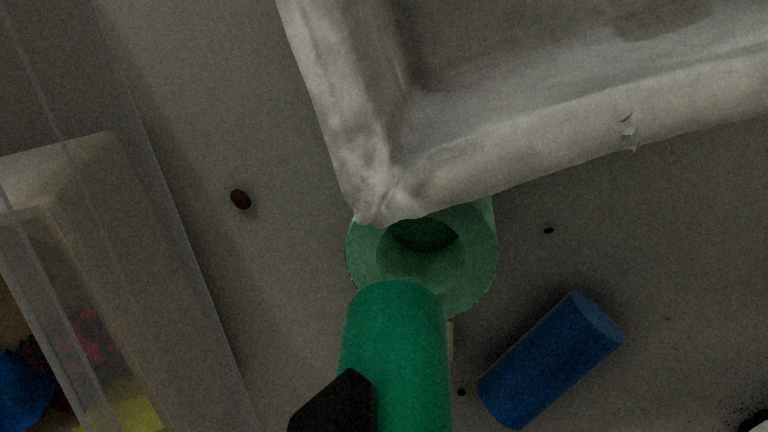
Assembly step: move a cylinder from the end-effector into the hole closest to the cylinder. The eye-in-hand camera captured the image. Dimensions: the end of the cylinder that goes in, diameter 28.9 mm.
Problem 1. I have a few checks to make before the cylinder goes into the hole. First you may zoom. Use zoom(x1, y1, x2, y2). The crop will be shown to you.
zoom(260, 110, 570, 420)
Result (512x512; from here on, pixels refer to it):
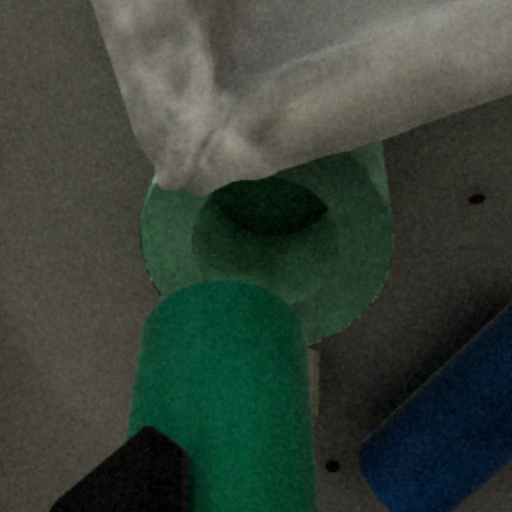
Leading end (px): (223, 345)
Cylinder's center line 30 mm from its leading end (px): (219, 479)
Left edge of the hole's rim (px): (191, 233)
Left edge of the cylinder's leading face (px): (140, 337)
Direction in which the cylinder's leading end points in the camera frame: [0.04, -0.51, 0.86]
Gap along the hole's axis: 34.4 mm
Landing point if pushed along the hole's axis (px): (239, 251)
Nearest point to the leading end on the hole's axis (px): (254, 336)
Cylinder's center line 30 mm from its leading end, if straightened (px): (204, 459)

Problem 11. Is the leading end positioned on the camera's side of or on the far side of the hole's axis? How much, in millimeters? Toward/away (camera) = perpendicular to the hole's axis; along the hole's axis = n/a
Far side, 2.6 mm

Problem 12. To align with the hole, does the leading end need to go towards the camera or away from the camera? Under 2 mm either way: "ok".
Towards

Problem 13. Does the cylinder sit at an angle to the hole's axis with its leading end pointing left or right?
Left

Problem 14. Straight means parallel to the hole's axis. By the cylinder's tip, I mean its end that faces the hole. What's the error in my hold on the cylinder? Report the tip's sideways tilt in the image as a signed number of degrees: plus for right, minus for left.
-5°

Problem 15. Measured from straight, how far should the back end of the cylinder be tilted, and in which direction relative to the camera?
7°, toward the camera

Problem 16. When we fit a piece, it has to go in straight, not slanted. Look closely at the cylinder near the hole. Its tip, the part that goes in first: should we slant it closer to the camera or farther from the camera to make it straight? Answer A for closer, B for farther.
B
